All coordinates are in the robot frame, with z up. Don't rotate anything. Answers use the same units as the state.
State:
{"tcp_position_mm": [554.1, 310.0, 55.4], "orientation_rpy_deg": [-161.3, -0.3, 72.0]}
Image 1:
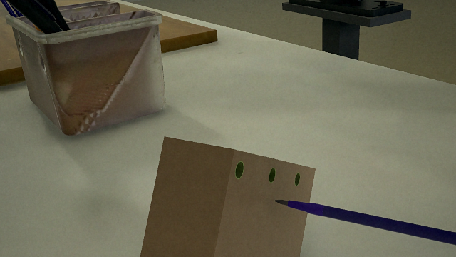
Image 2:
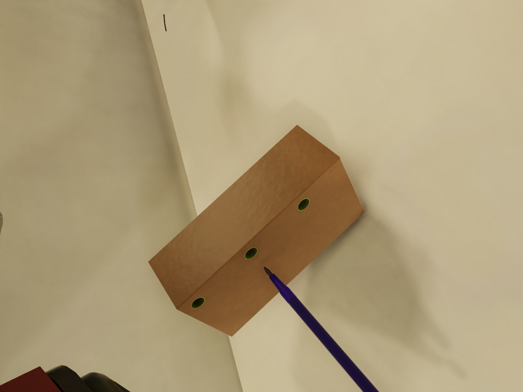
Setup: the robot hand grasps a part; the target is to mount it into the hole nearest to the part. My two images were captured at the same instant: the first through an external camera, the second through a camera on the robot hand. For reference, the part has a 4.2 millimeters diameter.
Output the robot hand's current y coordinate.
310.0 mm
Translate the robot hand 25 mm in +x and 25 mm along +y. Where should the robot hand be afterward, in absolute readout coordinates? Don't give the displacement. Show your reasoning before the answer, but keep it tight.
Now at [554.1, 310.0, 55.4]
Move by [25.0, 25.0, 0.0]
x: 554.1 + 25.0 = 579.1
y: 310.0 + 25.0 = 335.0
z: 55.4 + 0.0 = 55.4
=> [579.1, 335.0, 55.4]
